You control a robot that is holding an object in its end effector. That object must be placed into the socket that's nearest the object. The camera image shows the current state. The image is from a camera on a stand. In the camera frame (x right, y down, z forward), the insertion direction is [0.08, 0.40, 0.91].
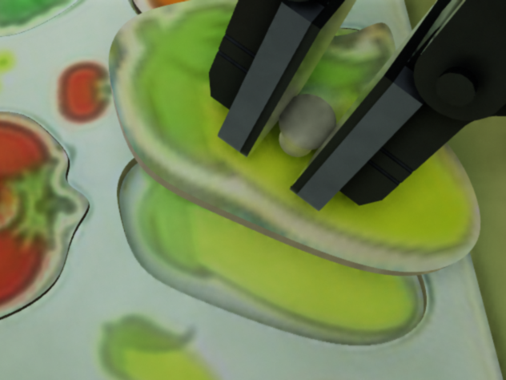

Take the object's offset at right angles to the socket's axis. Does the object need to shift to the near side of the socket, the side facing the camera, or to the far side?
near
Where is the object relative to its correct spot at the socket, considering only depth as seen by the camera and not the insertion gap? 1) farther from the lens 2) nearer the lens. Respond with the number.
1
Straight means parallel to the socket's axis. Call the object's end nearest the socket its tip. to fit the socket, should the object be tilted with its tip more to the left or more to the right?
right
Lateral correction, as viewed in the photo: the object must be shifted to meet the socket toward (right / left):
Left
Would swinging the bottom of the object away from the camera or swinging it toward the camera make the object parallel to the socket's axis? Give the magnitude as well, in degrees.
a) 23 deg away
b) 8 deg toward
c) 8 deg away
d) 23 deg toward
b
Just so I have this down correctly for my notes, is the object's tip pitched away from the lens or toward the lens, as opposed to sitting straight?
Away
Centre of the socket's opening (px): (265, 228)
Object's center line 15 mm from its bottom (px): (308, 100)
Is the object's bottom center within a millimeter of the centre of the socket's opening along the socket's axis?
No
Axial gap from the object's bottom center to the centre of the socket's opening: 35.7 mm
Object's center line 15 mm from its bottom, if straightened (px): (293, 90)
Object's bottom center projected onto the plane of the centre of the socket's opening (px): (285, 207)
